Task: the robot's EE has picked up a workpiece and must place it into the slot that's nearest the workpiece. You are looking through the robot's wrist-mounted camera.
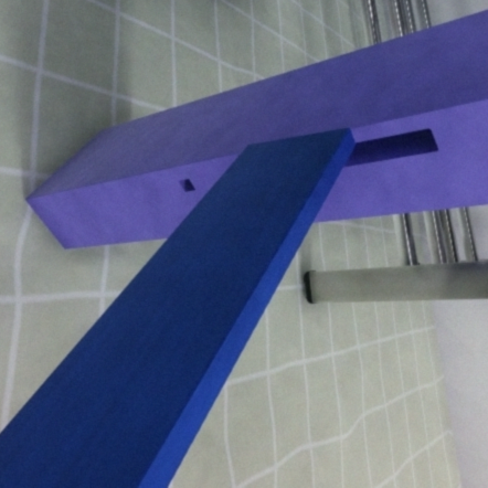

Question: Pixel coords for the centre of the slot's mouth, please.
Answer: (377, 150)
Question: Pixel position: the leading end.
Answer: (298, 144)
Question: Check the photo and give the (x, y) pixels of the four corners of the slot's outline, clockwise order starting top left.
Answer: (322, 149), (430, 127), (439, 150), (332, 169)
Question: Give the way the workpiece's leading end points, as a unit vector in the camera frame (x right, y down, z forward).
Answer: [0.45, -0.50, 0.74]
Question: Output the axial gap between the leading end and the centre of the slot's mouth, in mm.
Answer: 18 mm
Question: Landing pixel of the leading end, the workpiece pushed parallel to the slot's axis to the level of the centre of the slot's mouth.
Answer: (322, 100)
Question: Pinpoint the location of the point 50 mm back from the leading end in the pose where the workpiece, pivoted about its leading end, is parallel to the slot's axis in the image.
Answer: (181, 362)
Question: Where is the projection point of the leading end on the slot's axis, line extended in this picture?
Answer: (361, 199)
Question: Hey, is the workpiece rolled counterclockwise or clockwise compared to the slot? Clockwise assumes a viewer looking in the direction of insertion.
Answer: Clockwise
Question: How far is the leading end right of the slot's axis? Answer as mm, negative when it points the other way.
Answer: -16
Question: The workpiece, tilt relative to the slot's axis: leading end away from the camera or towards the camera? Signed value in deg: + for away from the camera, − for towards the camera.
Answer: 2
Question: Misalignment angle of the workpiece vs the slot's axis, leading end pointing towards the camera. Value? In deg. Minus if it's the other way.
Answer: -2
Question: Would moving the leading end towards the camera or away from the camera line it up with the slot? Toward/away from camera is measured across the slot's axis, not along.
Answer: Away
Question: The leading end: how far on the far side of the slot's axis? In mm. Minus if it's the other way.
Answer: -7
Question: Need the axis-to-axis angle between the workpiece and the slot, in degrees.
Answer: 5°
